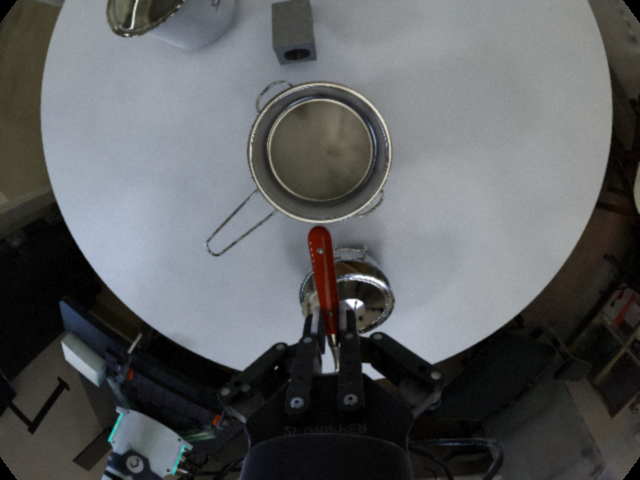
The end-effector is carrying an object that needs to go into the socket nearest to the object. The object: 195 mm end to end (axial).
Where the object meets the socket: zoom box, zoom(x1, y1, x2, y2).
zoom(190, 20, 530, 360)
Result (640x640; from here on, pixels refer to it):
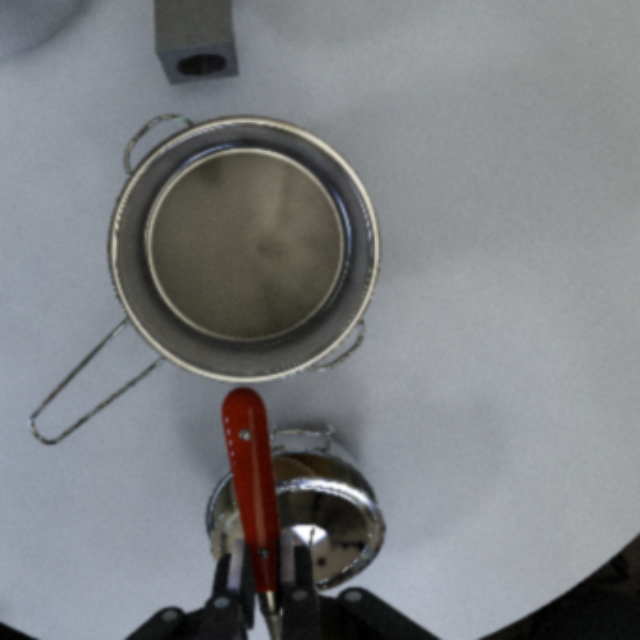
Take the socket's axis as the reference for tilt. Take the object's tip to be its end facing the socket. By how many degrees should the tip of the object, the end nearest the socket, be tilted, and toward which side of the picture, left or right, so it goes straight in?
4° to the right
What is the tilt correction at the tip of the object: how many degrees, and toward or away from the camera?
4° away from the camera
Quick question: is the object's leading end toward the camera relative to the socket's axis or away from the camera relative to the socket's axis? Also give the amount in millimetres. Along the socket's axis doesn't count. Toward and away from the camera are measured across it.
toward, 2 mm
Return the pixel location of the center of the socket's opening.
(201, 65)
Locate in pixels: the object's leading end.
(240, 387)
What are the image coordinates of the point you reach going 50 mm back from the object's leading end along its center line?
(258, 507)
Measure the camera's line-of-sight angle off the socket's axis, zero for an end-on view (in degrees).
56°
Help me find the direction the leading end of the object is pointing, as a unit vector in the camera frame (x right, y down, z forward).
[-0.15, -0.97, -0.18]
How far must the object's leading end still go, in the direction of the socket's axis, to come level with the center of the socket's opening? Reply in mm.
143 mm
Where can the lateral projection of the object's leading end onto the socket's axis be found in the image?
(228, 387)
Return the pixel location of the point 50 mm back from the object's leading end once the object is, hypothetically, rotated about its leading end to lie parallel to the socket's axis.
(251, 511)
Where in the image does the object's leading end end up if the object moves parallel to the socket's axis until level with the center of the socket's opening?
(211, 61)
